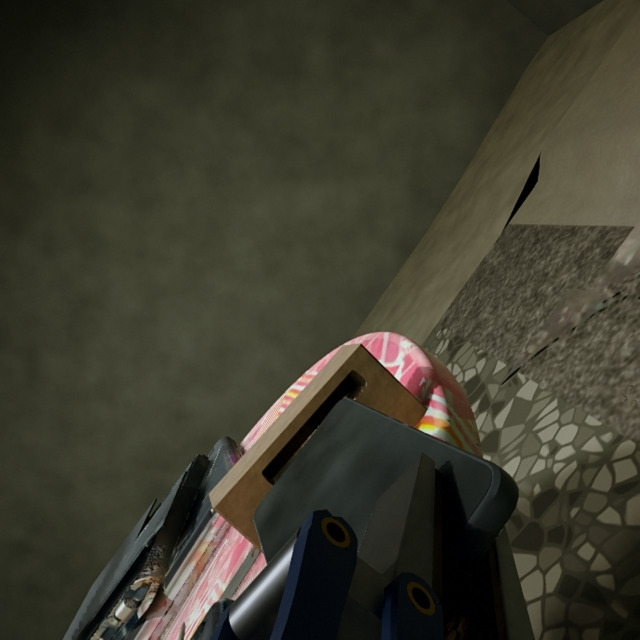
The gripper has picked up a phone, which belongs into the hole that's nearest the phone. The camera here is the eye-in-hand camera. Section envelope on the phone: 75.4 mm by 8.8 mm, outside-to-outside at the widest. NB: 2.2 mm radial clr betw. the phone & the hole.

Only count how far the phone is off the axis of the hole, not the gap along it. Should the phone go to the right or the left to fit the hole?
It should go to the right.
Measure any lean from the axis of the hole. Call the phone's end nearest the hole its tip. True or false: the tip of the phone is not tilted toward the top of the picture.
False
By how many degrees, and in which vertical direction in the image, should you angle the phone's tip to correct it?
4° down
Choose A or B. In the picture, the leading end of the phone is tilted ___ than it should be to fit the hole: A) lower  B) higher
B
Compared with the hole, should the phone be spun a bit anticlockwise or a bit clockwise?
clockwise
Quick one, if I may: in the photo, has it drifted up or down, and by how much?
Down, 11.4 mm
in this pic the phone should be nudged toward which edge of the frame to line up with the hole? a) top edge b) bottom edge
a
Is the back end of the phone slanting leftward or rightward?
It slants leftward.
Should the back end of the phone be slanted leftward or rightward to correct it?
It should be slanted rightward.
